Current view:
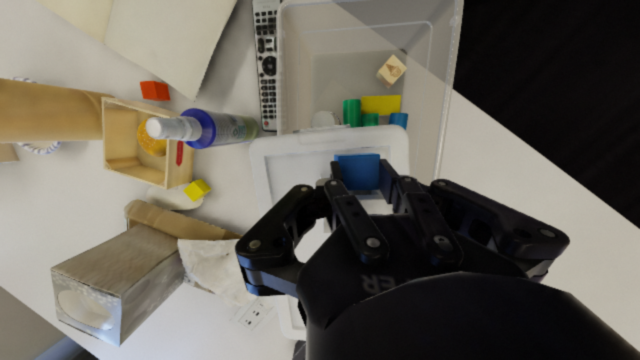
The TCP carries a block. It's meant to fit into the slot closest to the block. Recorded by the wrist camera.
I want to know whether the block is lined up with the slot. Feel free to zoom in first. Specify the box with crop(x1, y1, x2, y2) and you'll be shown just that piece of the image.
crop(300, 150, 400, 250)
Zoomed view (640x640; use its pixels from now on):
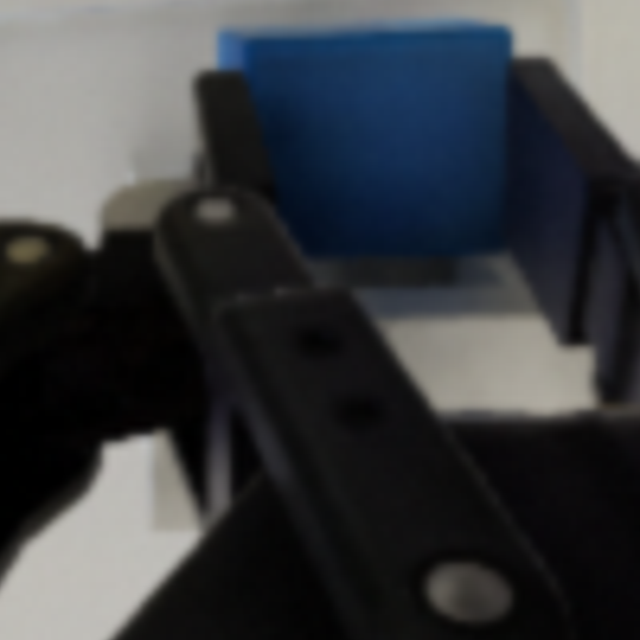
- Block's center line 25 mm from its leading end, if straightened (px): (363, 63)
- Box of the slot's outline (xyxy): [209, 247, 507, 290]
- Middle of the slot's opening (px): (353, 268)
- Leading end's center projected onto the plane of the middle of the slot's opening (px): (356, 264)
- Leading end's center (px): (357, 245)
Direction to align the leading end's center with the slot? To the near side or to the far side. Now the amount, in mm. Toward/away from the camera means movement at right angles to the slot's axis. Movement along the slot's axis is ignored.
Unclear from this view: probably between 13.0 mm to the near side and 0.0 mm. A closer look or another angle would help.
